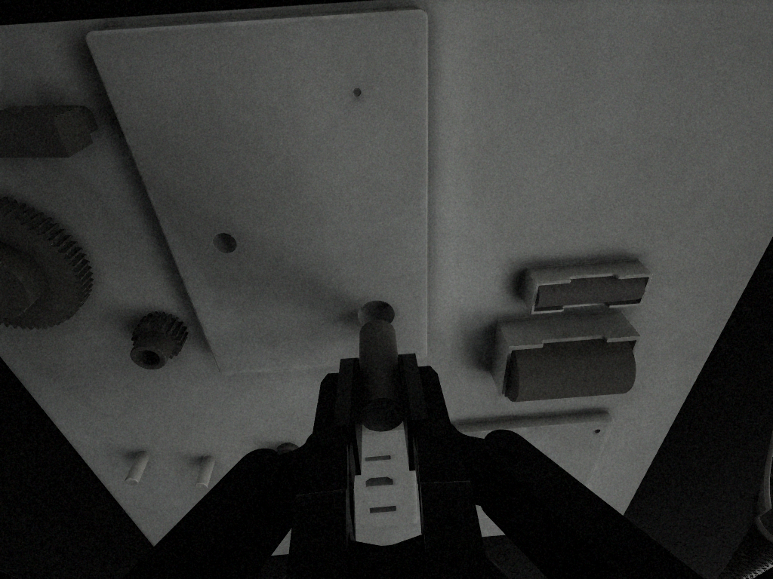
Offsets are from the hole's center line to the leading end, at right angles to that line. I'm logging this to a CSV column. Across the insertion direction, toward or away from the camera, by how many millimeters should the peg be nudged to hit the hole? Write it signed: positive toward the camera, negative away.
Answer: 1.8

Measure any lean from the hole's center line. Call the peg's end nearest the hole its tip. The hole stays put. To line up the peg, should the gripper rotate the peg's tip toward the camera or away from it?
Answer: Rotate the tip 6.2° toward the camera.
